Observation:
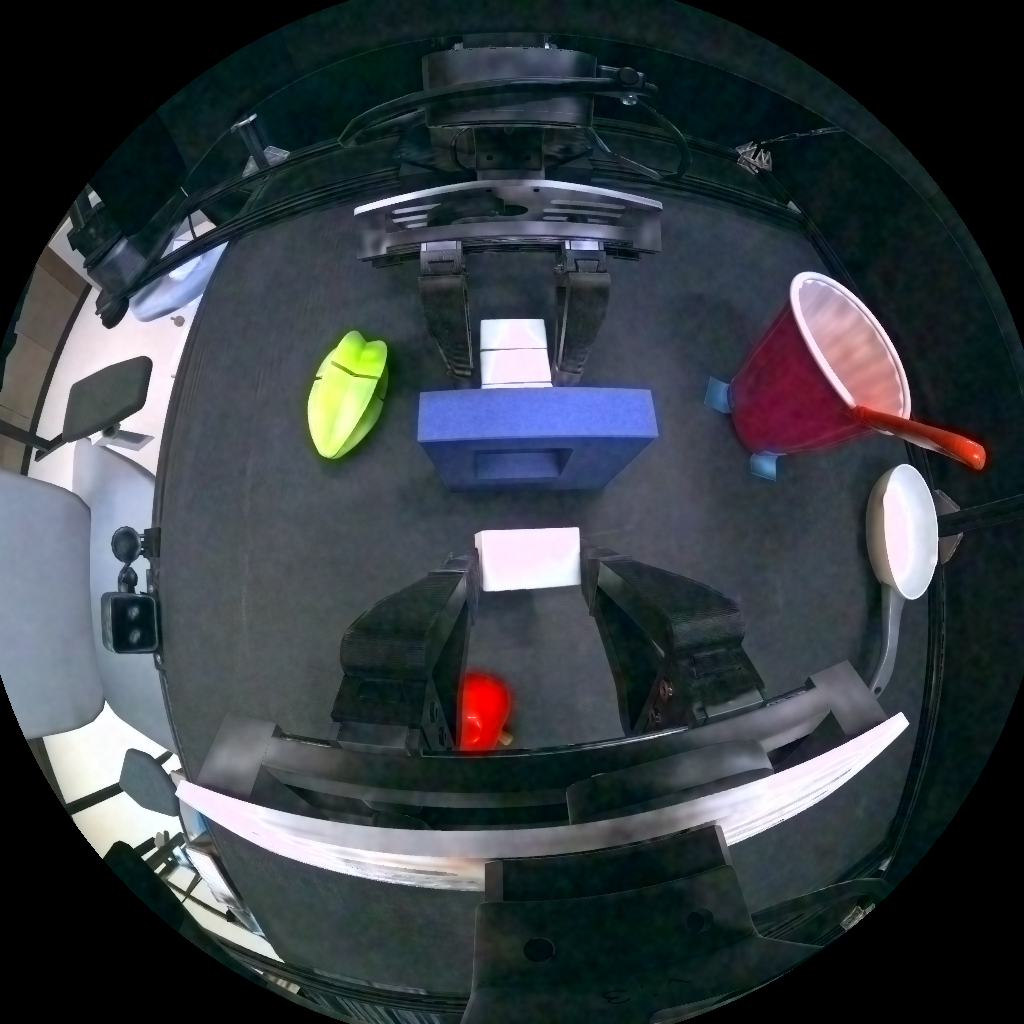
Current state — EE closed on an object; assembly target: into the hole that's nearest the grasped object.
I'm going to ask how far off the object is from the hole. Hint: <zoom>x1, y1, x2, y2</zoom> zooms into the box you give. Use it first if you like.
<zoom>400, 370, 640, 610</zoom>
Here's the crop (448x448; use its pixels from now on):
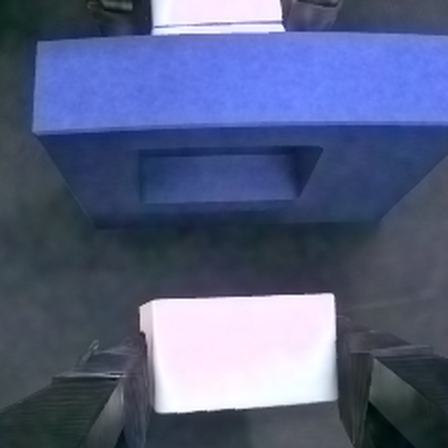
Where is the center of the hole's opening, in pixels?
[222, 177]
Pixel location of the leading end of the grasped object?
[229, 300]
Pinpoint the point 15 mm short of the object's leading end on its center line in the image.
[231, 369]
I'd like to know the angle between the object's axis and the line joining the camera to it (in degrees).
88
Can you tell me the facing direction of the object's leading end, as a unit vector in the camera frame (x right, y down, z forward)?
[-0.04, -1.00, 0.09]
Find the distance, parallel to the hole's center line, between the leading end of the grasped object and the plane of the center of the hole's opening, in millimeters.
30.5 mm
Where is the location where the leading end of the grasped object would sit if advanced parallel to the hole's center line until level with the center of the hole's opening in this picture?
[223, 166]
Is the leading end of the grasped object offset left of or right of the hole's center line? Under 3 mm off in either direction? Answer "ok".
ok
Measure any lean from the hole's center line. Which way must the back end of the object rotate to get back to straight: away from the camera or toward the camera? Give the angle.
Toward the camera, 5°
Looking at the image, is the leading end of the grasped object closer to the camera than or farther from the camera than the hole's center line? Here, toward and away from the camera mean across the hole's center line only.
Closer
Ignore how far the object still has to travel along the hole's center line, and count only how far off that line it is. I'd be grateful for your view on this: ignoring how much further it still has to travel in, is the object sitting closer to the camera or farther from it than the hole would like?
closer
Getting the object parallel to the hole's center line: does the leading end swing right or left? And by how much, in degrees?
0°
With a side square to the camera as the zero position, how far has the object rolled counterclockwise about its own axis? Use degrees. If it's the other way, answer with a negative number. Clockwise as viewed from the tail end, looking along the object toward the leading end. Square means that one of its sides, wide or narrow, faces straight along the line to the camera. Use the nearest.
-11
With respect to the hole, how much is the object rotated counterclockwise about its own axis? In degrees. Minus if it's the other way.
-8
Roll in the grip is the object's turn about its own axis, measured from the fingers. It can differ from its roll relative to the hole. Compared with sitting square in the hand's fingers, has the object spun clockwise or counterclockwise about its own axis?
Clockwise
